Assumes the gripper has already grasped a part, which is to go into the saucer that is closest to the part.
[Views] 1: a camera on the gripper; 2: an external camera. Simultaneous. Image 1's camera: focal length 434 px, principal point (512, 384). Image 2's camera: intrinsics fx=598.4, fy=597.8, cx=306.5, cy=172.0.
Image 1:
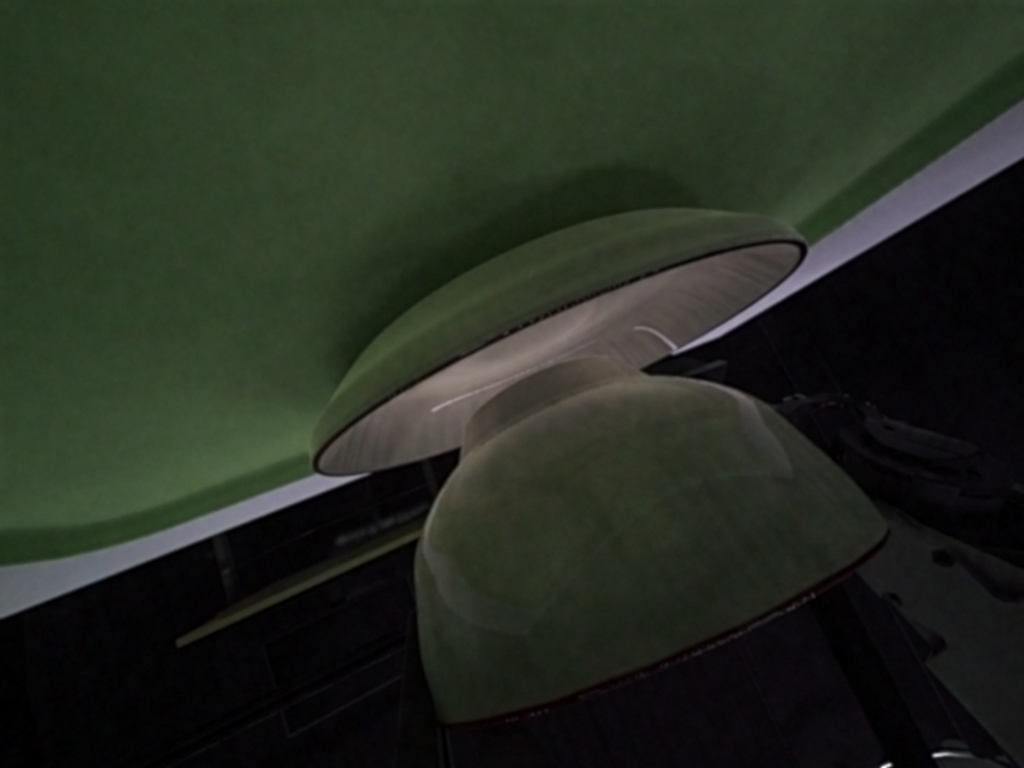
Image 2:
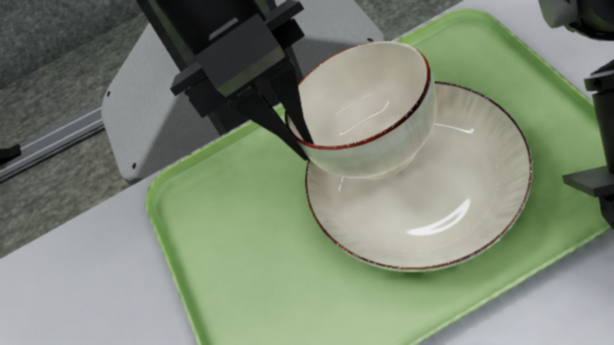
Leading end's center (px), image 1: (546, 405)
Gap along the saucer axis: 8.1 mm
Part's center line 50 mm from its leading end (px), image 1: (615, 556)
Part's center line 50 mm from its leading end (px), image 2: (362, 108)
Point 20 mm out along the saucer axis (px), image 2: (410, 152)
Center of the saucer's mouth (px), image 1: (556, 385)

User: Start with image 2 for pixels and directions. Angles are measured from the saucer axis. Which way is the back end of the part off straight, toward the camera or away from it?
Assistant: Away from the camera, by 11°.
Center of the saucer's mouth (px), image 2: (413, 166)

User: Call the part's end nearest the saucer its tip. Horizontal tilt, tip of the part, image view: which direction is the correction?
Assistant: Left

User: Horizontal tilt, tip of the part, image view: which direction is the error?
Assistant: Right
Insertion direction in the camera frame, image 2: [0.24, 0.53, 0.81]
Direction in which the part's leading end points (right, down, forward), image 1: [-0.36, -0.83, 0.42]

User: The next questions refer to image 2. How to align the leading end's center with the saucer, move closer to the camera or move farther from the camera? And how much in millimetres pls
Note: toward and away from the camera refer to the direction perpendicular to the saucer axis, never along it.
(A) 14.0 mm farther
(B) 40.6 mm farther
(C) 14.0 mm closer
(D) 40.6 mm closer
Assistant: C

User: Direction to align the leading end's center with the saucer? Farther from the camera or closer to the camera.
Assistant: Closer
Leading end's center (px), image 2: (382, 152)
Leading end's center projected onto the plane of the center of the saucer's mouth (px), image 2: (384, 157)
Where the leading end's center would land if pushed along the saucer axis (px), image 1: (536, 383)

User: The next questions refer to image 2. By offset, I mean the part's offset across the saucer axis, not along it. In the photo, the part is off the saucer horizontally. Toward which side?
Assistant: The left side

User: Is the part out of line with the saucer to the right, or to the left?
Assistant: left
